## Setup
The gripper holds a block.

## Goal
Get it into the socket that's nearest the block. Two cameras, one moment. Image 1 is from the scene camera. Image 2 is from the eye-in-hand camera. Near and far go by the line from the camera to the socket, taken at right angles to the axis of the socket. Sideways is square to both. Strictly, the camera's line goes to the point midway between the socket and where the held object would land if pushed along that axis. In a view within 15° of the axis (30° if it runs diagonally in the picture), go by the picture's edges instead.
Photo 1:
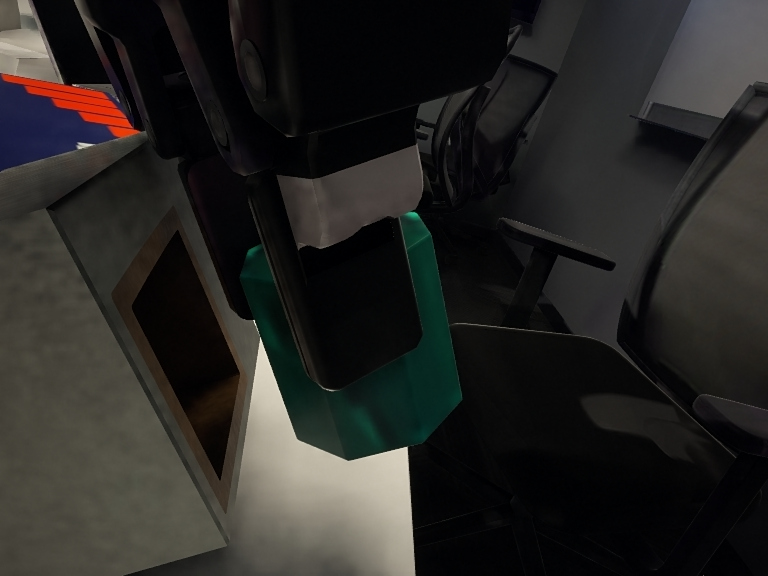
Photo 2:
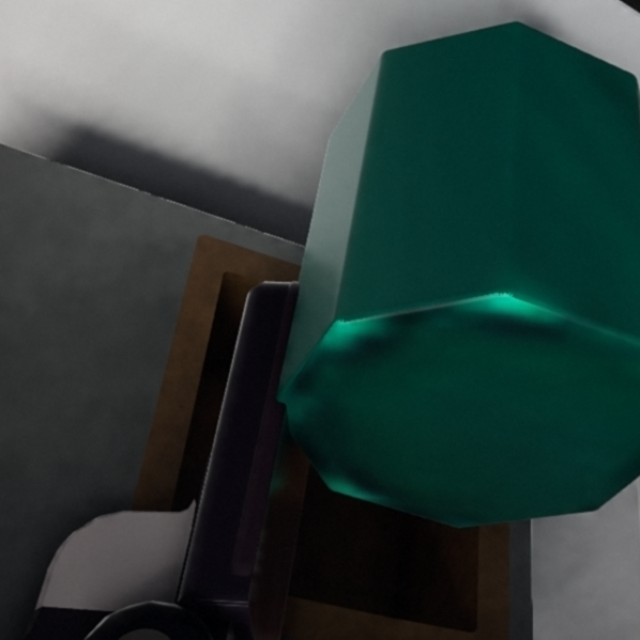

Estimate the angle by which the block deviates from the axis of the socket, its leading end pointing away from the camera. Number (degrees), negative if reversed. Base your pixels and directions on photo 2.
-1
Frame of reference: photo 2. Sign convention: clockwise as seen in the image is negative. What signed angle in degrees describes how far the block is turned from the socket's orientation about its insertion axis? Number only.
-3
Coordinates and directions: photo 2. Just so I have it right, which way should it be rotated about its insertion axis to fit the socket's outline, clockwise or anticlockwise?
Anticlockwise
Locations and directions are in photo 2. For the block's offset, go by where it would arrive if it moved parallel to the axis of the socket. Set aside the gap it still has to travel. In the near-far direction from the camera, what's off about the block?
It's too far from the camera.
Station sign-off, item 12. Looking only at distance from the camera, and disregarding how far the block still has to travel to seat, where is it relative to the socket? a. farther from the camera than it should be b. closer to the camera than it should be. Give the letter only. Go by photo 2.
a
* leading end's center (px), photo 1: [272, 345]
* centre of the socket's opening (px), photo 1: [197, 346]
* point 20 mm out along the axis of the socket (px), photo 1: [286, 321]
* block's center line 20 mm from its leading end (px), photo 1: [361, 323]
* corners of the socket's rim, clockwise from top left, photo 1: [177, 228], [240, 374], [220, 482], [128, 303]
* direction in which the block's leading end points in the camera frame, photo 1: [-0.97, 0.25, -0.02]
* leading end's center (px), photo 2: [411, 363]
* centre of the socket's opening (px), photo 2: [342, 444]
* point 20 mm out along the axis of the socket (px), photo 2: [410, 368]
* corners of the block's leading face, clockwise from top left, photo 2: [361, 216], [487, 266], [469, 535], [315, 486]
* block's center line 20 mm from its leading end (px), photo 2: [491, 270]
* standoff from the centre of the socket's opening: 15.6 mm
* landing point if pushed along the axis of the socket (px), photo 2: [359, 422]
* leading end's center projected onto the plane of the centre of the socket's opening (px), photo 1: [202, 365]
